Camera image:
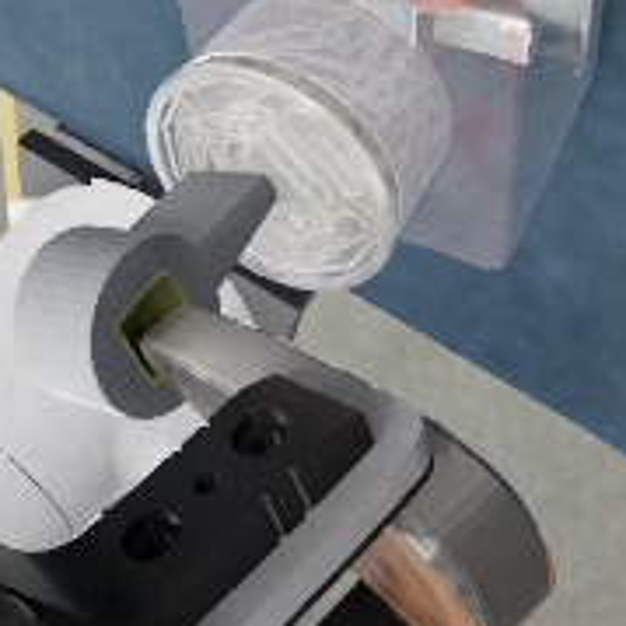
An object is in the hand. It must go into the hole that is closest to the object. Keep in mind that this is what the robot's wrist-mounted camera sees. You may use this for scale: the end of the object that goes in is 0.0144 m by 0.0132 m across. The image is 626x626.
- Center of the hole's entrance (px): (160, 328)
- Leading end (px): (165, 328)
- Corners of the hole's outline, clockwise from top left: (165, 269), (198, 330), (154, 386), (117, 325)
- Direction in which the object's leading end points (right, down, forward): [-0.43, -0.29, 0.86]
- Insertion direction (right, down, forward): [-0.67, -0.07, 0.74]
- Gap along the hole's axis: 3 mm
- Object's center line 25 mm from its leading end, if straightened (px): (273, 350)
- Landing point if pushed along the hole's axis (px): (151, 325)
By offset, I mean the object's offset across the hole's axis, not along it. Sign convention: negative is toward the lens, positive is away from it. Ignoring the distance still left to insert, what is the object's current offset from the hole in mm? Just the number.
-2
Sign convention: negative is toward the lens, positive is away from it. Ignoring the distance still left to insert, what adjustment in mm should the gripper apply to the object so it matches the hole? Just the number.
2
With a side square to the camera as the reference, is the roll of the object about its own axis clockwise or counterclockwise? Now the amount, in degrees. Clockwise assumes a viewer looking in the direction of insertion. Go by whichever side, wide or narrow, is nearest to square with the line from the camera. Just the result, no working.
18° clockwise
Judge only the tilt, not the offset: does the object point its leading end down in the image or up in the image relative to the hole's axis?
Up
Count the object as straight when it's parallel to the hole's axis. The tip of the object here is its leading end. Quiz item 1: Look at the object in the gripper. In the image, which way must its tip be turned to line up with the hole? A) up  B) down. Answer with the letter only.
B
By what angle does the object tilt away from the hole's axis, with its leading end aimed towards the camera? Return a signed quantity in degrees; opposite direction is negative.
-12
